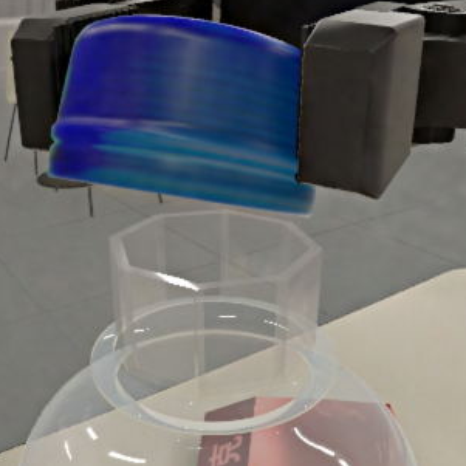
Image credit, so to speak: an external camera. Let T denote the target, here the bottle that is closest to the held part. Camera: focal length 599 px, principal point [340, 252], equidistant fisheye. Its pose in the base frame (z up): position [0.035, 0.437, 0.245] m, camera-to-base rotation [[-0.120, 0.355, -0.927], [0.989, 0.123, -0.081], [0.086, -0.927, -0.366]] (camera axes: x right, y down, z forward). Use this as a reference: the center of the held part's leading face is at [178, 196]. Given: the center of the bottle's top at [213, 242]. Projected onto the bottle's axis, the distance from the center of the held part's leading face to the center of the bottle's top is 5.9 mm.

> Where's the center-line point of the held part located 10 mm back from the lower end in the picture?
[193, 112]
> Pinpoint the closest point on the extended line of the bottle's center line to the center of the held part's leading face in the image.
[214, 195]
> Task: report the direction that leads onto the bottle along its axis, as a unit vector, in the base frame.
[0.00, 0.00, -1.00]
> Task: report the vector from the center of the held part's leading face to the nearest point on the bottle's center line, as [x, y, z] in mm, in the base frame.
[-1.7, 3.8, 0.0]
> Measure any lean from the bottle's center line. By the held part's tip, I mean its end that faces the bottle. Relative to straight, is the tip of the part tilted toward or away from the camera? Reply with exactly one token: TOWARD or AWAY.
TOWARD
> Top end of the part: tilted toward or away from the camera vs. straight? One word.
away
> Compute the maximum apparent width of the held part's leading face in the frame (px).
269
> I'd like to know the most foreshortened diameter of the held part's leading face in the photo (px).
2
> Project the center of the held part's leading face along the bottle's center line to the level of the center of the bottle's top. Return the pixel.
[179, 243]
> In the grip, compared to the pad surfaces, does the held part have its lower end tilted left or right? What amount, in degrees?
0°
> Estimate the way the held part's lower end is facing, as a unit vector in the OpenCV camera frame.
[-0.16, 0.99, 0.05]
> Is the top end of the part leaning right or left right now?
Right
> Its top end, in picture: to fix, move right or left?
left
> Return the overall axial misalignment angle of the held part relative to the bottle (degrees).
19
